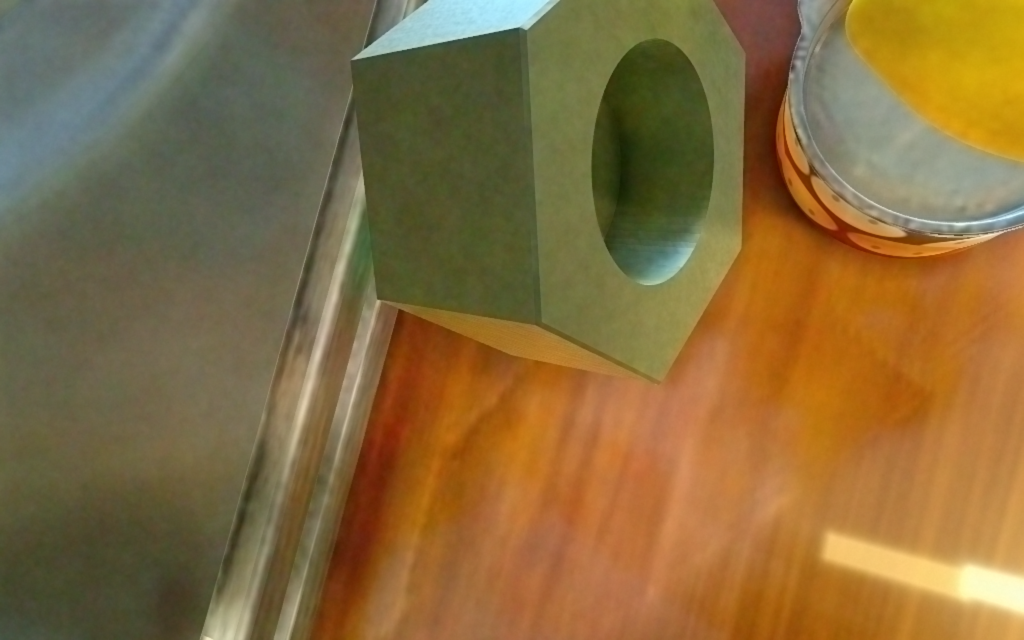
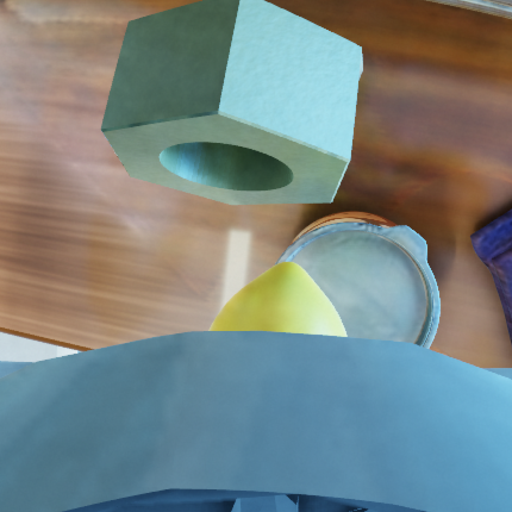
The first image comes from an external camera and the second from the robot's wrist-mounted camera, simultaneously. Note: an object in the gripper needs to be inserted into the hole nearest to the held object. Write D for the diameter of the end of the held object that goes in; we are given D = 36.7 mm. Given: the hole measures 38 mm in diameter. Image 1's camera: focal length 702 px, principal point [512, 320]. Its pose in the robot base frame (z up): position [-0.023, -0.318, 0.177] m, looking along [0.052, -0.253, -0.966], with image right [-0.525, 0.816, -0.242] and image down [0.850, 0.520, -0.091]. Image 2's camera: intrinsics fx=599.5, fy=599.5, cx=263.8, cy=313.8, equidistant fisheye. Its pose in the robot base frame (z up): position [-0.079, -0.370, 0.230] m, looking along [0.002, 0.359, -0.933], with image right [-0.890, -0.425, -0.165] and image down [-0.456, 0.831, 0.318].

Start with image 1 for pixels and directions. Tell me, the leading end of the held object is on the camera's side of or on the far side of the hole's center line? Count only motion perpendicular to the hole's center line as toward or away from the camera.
far side

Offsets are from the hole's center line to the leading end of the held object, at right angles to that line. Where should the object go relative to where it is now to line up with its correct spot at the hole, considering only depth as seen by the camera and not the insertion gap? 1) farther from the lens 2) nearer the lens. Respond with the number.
2

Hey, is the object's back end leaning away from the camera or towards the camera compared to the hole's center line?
away

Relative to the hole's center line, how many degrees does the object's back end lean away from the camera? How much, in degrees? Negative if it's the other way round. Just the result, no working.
2
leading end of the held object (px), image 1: [846, 23]
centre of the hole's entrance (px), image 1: [660, 165]
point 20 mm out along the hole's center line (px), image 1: [786, 162]
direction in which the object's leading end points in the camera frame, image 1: [-0.77, -0.13, 0.62]
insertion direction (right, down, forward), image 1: [-0.75, -0.12, 0.65]
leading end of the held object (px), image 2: [289, 261]
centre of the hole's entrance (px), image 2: [226, 168]
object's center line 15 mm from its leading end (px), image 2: [282, 316]
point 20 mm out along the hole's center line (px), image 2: [214, 237]
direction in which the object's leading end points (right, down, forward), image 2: [0.13, -0.99, 0.07]
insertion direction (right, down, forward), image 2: [0.14, -0.98, 0.10]
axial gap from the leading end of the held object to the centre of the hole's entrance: 24 mm
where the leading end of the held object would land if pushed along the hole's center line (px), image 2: [301, 178]
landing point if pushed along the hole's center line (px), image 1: [690, 45]

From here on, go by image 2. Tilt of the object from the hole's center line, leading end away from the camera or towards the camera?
towards
